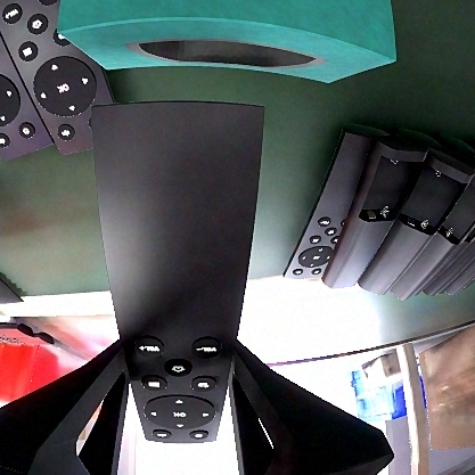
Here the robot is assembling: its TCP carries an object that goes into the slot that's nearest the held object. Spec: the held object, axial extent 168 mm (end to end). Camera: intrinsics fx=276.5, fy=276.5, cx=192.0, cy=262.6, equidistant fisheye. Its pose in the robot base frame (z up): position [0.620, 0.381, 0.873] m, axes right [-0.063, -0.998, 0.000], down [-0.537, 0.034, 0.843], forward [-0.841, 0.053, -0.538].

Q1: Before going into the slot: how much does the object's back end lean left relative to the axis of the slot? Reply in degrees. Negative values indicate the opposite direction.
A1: 0
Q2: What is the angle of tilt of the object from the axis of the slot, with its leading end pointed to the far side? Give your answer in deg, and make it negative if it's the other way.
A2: -5
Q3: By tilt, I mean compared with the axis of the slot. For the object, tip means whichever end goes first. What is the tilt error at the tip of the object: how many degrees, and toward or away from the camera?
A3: 5° toward the camera
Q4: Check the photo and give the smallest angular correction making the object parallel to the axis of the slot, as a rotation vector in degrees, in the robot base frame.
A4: [0, 5, 0]
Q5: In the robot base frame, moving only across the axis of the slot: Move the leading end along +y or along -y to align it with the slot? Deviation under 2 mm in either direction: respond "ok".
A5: -y
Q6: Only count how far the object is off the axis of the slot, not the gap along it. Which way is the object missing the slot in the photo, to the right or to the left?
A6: It's missing it to the left.
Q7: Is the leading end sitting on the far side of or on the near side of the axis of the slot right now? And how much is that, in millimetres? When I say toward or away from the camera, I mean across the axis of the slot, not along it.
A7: near side, 5.0 mm
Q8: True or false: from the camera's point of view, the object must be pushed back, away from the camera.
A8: True
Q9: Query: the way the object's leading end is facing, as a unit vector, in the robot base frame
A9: [0.88, -0.07, -0.46]
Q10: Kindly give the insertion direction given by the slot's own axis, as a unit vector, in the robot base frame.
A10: [0.84, -0.07, -0.54]
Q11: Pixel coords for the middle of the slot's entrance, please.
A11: x=226, y=53
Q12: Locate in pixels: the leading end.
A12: x=178, y=102
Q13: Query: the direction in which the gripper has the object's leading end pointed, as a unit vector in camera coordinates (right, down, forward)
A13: [0.02, -0.87, -0.50]
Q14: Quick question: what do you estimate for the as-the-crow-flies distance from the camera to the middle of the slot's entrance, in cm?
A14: 8.4 cm
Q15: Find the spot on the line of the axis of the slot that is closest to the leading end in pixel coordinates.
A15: x=225, y=105
